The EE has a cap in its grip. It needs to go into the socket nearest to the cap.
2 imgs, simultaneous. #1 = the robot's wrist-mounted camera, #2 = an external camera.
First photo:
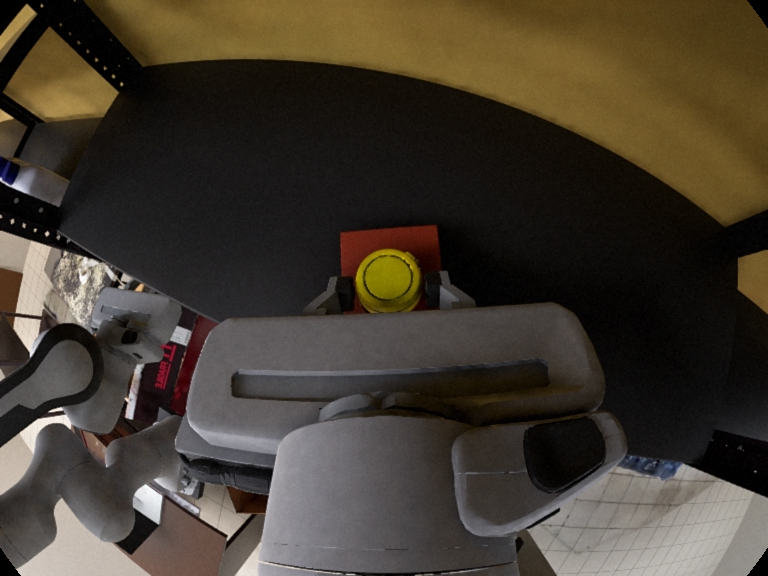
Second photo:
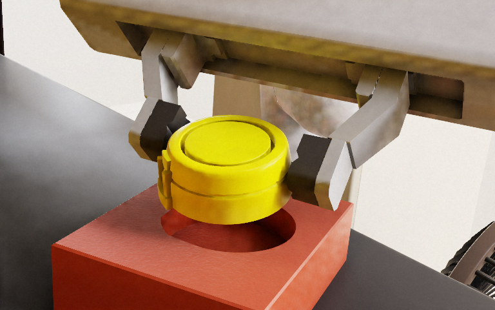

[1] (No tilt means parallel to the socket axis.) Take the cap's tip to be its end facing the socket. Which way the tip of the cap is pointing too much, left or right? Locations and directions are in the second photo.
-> It points too much to the right.

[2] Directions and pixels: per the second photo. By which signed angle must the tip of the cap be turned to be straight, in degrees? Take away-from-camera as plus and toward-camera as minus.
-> -10°

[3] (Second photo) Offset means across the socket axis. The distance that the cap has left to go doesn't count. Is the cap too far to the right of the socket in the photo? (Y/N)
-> N

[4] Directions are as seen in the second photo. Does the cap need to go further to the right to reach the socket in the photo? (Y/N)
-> Y

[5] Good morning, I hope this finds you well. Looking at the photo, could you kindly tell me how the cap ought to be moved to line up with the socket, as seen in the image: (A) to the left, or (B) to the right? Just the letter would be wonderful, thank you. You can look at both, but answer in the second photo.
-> B
